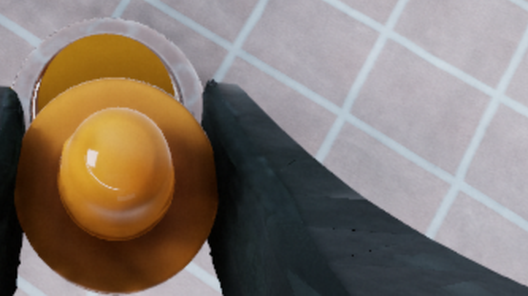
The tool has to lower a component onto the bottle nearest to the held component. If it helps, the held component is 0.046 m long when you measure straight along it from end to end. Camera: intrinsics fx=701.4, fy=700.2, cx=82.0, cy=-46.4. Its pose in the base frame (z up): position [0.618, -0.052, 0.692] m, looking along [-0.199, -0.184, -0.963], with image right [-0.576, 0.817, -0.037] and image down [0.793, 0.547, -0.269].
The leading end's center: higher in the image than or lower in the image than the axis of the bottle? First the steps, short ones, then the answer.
Leading end at (114, 190), bottle at (106, 102)
Gap along the axis ≈ 7.2 mm
Pushed straight on, it lands at (113, 188)
Its miss has a component of 86.1 px toward the bottom of the picture
Scale that way ≈ 5.7 px/mm
Offset = 86.1 / 5.7 = 15.1 mm
=> lower

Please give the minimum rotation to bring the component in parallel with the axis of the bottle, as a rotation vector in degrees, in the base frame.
[-4, 6, 0]

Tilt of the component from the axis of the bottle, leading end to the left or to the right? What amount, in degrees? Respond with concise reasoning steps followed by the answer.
Leading end at (114, 190)
30 mm back along its center line: (115, 171)
If it were straight, that would be at (115, 203)
The difference has a component of 0.7 px to the right
At about 7.8 px/mm, that's 0.7 / 7.8 = 0.1 mm
Its back end leans asin(0.1 / 30) = 0° that way
=> 0°

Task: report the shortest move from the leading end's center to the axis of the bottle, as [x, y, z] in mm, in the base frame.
[-11.6, -9.7, 0.0]

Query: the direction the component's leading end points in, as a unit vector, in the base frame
[0.11, 0.07, -0.99]

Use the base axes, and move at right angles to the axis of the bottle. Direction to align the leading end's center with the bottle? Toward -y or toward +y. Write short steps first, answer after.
Move to the right ≈ -1.2 mm, along [-0.58, 0.82, 0.00]
Move toward the bottom of the picture ≈ -15.1 mm, along [0.82, 0.58, 0.00]
y: -1.2 × 0.82 + -15.1 × 0.58 = -9.7 mm
=> -y

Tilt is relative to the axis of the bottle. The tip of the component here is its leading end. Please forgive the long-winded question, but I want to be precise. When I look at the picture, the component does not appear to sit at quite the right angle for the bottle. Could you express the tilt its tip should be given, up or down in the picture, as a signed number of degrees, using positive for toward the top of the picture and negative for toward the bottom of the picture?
+8°

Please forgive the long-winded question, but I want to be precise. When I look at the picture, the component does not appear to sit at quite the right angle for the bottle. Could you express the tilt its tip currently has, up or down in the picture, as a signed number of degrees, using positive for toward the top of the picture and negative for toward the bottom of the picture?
-8°

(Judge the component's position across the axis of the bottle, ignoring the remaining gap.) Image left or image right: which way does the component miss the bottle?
Image right

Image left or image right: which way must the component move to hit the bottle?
Image left
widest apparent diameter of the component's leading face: 199 px
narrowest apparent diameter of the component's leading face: 188 px
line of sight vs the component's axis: 5°
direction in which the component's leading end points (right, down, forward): [0.03, 0.39, 0.92]
